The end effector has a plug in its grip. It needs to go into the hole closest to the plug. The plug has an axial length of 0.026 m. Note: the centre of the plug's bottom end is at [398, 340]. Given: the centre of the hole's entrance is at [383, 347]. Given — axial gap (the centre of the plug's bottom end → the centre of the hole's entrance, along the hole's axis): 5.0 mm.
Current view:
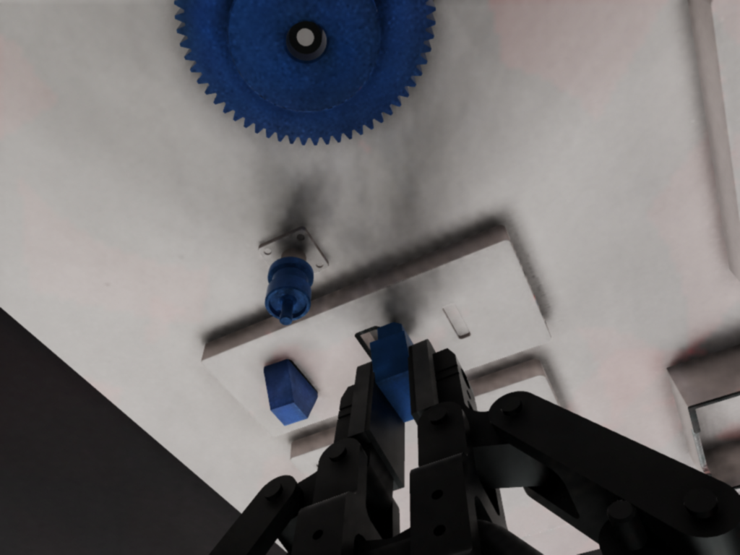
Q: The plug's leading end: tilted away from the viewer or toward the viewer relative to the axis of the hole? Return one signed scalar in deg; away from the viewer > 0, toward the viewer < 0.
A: 2
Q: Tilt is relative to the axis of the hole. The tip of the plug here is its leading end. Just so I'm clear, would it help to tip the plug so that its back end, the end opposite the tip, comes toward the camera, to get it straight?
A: No
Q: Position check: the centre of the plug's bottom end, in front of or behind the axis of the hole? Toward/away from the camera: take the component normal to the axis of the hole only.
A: In front
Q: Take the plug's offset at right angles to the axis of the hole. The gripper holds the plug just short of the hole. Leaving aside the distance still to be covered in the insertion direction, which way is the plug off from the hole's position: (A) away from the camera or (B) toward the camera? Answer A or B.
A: B
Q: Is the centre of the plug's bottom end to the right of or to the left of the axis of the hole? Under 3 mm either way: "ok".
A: Right
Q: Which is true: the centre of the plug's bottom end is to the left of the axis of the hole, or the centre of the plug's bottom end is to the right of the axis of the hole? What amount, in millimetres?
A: 5.4 mm right
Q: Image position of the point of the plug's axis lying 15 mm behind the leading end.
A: [402, 371]
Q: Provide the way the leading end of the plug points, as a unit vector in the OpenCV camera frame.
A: [-0.06, -0.59, 0.81]
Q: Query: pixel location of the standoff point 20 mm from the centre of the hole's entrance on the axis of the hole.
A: [386, 390]
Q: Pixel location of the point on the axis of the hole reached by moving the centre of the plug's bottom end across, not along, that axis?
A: [383, 357]
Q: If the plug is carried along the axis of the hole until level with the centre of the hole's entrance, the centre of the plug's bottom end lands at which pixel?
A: [397, 330]
